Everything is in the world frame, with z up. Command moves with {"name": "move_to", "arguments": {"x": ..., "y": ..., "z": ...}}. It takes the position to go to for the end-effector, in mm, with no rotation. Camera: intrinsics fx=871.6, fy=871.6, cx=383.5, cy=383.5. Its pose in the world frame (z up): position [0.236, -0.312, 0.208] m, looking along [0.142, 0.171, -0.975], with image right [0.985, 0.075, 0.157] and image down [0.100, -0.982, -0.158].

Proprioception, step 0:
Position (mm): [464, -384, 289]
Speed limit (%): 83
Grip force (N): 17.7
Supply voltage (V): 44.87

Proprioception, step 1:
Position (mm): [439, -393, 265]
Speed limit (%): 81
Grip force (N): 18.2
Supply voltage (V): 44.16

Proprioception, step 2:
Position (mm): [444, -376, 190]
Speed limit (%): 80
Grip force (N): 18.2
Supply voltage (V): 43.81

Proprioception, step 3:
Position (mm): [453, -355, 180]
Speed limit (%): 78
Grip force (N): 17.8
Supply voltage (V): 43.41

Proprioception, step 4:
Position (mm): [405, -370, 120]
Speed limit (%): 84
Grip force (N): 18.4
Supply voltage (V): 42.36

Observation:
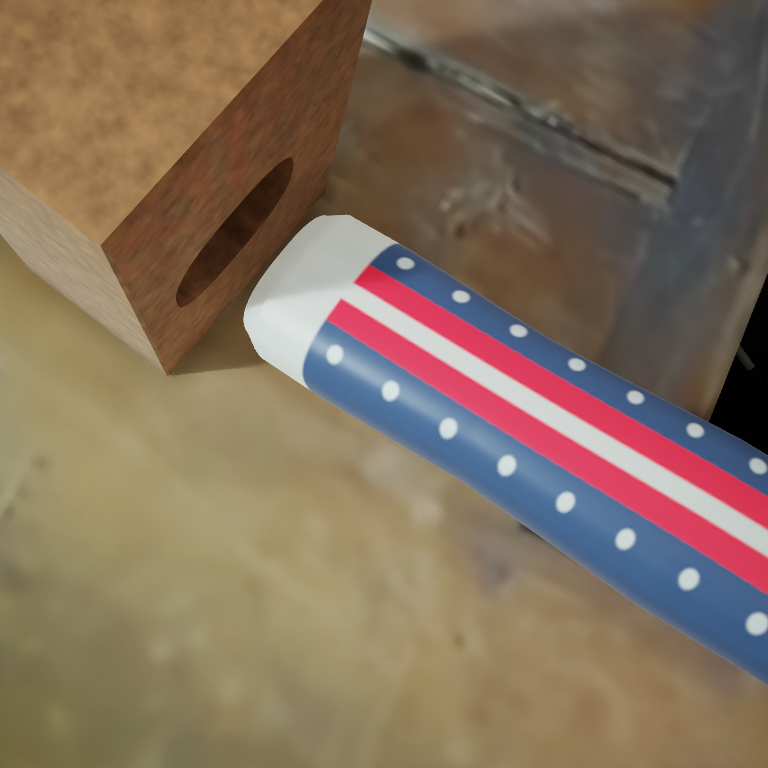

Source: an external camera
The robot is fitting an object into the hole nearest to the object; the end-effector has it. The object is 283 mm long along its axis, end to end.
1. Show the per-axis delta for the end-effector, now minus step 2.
[-39, 6, -70]
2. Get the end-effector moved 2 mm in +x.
{"name": "move_to", "arguments": {"x": 407, "y": -370, "z": 120}}
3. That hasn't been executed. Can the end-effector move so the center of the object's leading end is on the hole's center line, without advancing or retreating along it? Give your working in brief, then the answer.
Now at [405, -370, 120]
Move by [1, 1, -4]
x: 405 + 1 = 406
y: -370 + 1 = -369
z: 120 - 4 = 116
Final answer: {"name": "move_to", "arguments": {"x": 406, "y": -369, "z": 116}}
